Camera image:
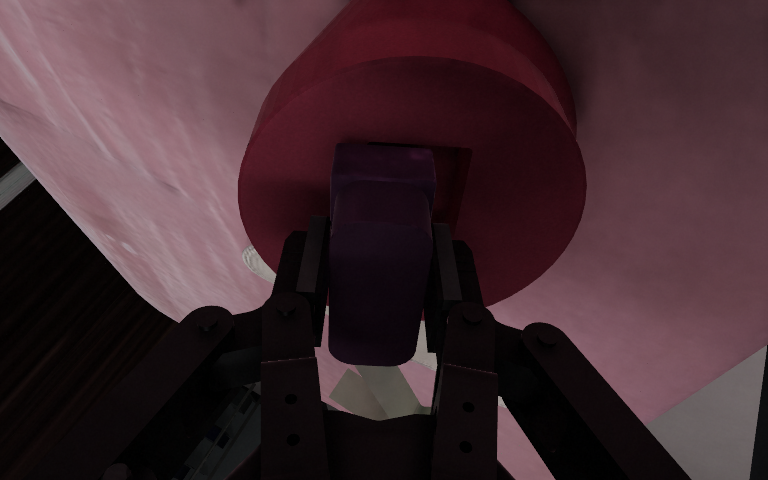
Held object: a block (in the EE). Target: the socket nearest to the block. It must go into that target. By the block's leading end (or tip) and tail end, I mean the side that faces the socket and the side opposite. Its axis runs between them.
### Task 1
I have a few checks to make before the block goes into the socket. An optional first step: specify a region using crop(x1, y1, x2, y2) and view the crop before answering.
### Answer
crop(240, 70, 590, 420)
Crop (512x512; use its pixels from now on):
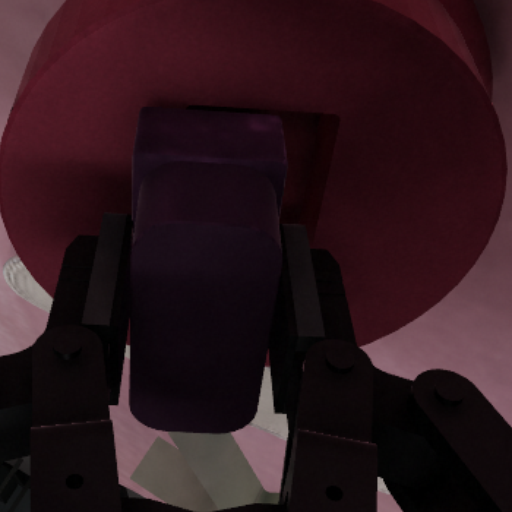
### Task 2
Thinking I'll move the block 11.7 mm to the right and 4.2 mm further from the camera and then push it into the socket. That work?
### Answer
Not yet. Tilt the block's tail end 6° further from the camera, pivoting on its leading end. Then make that move, and push it straight in.
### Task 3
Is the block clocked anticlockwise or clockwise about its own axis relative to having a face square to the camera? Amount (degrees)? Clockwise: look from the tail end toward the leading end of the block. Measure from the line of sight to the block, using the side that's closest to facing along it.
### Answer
3° clockwise
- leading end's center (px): x=201, y=225
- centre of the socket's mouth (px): x=248, y=218
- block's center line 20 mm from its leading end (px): x=200, y=279
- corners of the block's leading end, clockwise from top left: x=139, y=105, x=282, y=115, x=252, y=322, x=135, y=315
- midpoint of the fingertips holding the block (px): x=201, y=268
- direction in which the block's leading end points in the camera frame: [0.00, -0.62, 0.78]
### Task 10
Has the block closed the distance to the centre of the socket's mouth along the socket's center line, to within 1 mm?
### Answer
no
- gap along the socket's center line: 7.0 mm
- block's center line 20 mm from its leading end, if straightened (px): x=199, y=286
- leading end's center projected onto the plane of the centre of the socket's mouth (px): x=202, y=206
